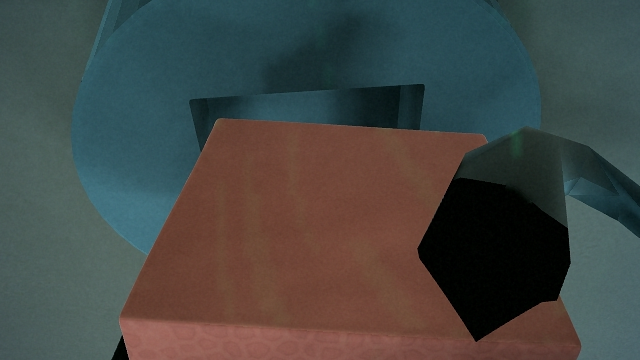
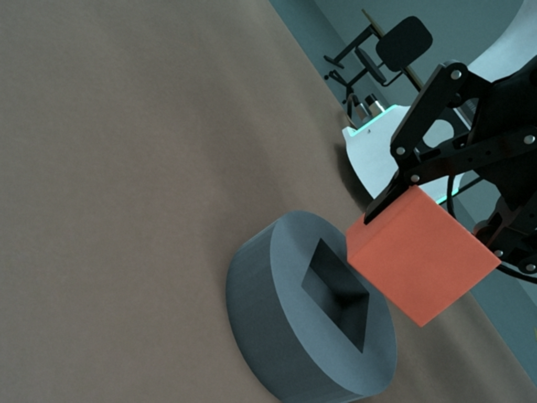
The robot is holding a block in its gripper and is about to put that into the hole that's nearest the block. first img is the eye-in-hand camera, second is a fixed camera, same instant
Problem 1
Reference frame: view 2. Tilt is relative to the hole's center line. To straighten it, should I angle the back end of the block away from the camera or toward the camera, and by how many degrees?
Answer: Toward the camera, 9.2 degrees

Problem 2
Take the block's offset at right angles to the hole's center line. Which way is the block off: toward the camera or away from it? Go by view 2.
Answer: Away from the camera, 9.6 mm.

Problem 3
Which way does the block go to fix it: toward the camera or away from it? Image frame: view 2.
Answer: Toward the camera, 9.6 mm.

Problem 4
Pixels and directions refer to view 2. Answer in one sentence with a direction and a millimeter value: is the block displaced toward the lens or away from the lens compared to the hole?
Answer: It is displaced 9.6 mm away from the lens.

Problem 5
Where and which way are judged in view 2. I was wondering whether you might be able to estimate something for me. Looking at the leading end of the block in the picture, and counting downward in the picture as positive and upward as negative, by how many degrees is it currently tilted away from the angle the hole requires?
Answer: +14.0°
